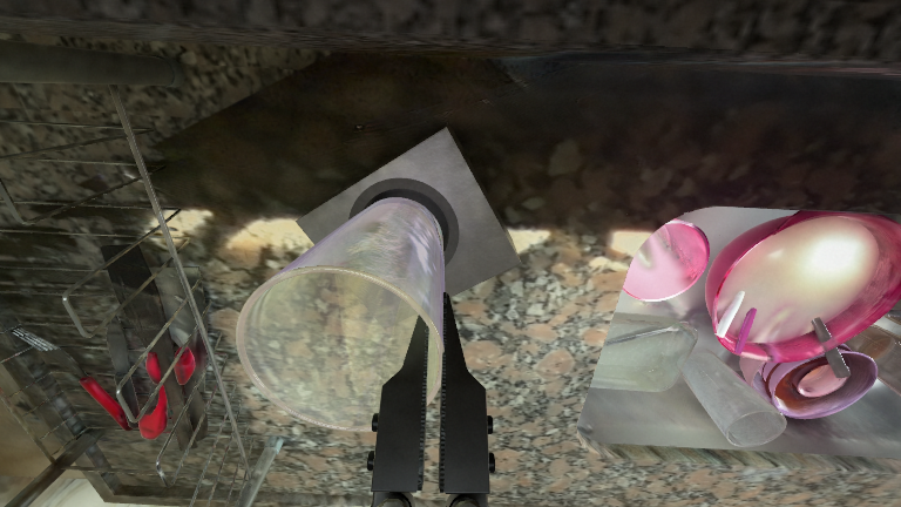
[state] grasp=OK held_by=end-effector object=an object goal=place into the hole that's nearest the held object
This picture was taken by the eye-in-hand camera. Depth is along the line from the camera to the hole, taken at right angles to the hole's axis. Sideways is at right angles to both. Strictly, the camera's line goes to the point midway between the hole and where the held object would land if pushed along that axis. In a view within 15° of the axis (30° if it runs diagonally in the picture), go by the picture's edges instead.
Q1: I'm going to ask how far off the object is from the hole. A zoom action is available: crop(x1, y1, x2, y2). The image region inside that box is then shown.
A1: crop(250, 120, 540, 410)
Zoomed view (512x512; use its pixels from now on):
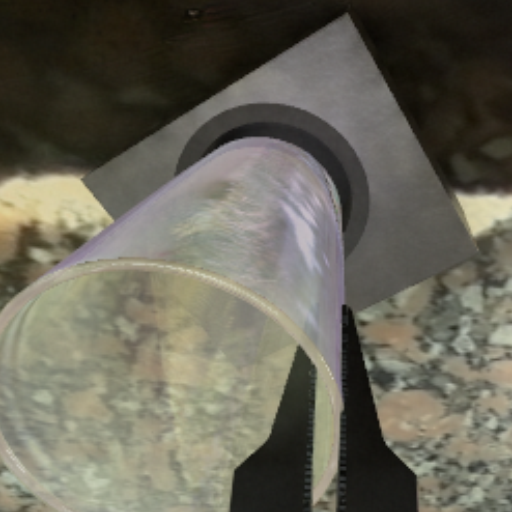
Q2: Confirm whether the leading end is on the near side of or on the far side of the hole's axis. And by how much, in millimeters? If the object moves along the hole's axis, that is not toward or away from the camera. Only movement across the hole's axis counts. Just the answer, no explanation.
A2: near side, 1.8 mm
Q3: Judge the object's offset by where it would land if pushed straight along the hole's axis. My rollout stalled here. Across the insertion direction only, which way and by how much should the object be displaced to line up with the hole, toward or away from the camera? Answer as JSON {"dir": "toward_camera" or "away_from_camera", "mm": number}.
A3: {"dir": "away_from_camera", "mm": 1.8}
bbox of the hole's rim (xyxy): [192, 121, 351, 271]
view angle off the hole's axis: 24 deg
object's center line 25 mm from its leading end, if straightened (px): (252, 240)
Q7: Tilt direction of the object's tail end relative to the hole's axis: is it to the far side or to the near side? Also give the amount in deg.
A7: near side, 1 deg
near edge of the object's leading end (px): (293, 143)
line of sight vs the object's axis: 24 deg
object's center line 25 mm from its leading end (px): (251, 238)
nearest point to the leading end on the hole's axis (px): (266, 215)
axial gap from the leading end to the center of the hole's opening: 13.9 mm
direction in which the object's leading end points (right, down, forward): [0.03, -0.40, 0.91]
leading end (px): (265, 210)
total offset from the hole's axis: 2.0 mm
